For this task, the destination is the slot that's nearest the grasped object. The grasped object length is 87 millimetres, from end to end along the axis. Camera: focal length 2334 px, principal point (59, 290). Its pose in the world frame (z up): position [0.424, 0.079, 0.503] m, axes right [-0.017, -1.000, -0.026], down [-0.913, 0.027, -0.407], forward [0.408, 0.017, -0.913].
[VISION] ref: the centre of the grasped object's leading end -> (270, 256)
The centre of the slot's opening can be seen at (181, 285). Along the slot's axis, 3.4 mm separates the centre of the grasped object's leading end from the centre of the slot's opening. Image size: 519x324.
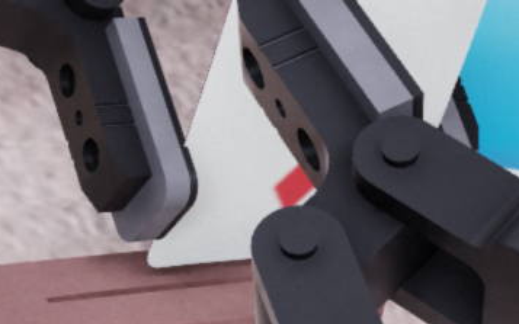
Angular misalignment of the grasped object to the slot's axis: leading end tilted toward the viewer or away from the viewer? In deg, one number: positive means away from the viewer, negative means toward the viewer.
5.9
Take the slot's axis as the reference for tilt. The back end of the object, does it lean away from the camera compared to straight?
No
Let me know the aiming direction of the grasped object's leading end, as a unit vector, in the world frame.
[-0.46, 0.25, -0.85]
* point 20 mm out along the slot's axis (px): (202, 195)
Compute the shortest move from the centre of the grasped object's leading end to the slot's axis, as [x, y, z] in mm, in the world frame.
[-6.7, 17.1, 9.0]
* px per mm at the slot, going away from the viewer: 2.6
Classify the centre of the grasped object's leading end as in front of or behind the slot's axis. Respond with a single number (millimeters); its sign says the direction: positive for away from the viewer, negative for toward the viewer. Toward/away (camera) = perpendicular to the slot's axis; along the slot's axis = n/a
13.6
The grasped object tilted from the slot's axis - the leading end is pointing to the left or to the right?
left
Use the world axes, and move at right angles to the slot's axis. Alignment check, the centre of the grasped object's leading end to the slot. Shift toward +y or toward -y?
+y
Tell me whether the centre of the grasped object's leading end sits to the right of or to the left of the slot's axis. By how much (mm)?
15.3 mm right
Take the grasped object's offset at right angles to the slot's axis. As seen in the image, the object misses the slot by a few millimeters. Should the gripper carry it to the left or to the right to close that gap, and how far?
To the left, 15.3 mm
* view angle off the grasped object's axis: 55.9°
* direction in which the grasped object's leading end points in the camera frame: [-0.22, 0.77, 0.59]
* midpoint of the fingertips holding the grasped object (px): (299, 194)
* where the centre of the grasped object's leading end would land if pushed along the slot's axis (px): (266, 270)
